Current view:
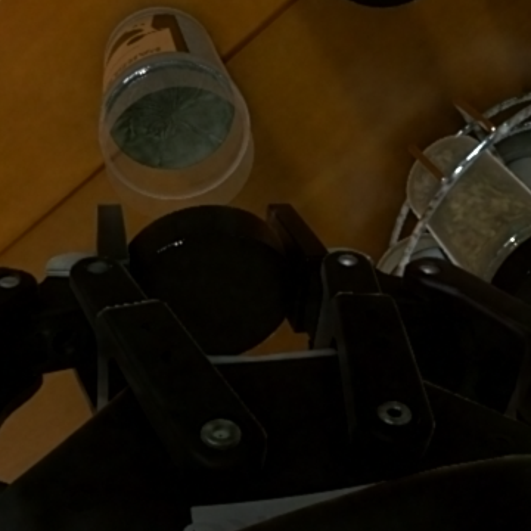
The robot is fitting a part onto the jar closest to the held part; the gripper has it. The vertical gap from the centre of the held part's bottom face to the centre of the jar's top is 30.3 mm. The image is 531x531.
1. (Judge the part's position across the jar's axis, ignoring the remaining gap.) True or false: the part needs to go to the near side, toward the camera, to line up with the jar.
True
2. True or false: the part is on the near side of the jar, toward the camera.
False
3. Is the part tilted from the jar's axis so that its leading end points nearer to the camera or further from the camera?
nearer
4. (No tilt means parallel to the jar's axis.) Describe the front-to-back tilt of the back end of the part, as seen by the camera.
Leaning away from the camera
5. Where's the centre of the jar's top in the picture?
(175,135)
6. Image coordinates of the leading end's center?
(202,273)
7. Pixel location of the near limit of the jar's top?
(160,63)
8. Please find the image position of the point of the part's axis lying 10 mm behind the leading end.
(207,299)
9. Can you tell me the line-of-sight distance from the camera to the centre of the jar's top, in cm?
17.1 cm
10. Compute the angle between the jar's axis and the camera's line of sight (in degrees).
25 degrees
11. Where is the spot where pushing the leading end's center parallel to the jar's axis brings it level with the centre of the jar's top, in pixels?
(190,213)
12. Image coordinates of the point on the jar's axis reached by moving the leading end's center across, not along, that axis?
(186,187)
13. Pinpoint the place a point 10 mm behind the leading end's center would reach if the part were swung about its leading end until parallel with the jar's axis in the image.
(206,298)
